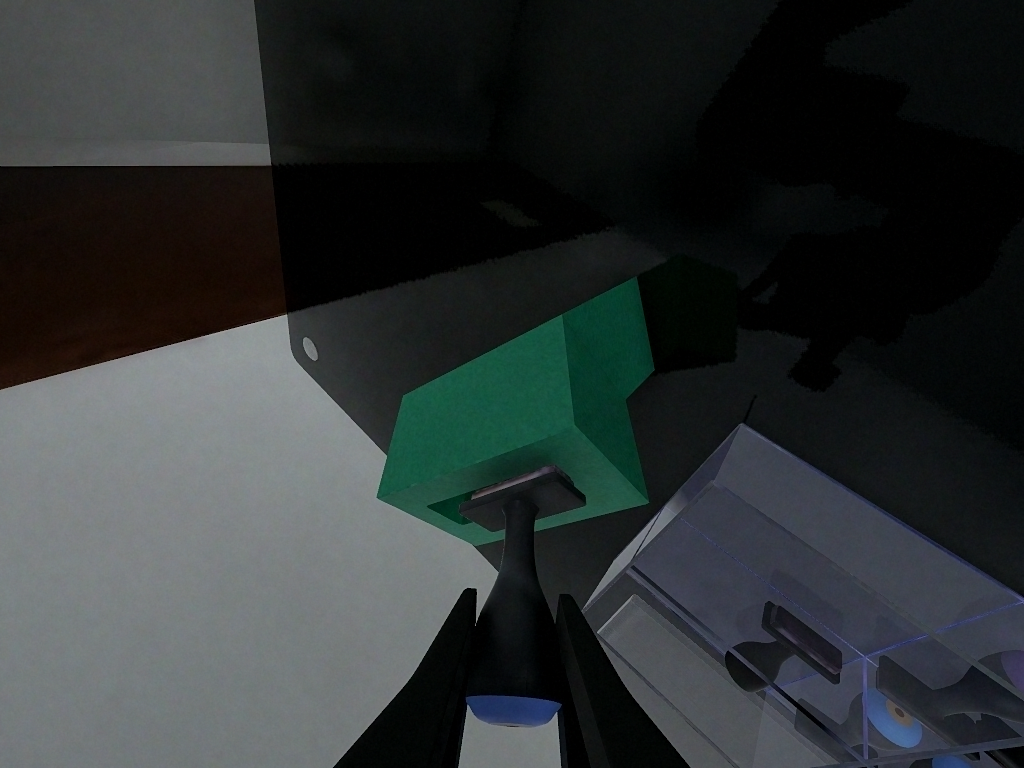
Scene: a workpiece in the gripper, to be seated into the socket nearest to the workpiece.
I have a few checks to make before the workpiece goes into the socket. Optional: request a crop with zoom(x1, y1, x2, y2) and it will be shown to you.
zoom(270, 220, 780, 730)
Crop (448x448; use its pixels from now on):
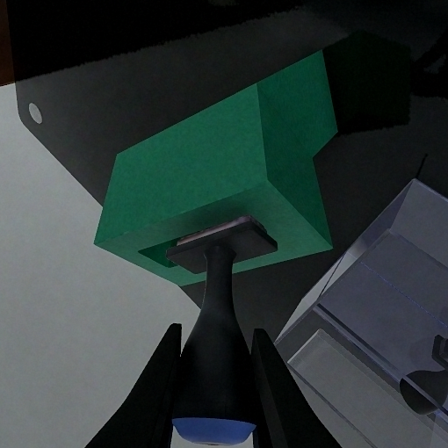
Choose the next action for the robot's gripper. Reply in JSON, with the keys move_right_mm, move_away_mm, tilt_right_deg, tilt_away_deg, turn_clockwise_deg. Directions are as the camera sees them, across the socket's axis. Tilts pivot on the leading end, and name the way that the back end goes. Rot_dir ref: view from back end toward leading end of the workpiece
{"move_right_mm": -12.9, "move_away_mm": 27.0, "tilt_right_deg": 2, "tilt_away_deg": 2, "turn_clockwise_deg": 3}
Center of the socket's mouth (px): (188, 249)
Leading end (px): (220, 233)
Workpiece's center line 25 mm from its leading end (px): (218, 301)
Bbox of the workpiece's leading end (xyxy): [176, 212, 267, 251]
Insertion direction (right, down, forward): [0.02, -0.74, 0.67]
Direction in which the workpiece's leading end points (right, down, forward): [0.05, -0.71, 0.70]
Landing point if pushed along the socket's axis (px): (220, 220)
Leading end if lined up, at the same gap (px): (188, 261)
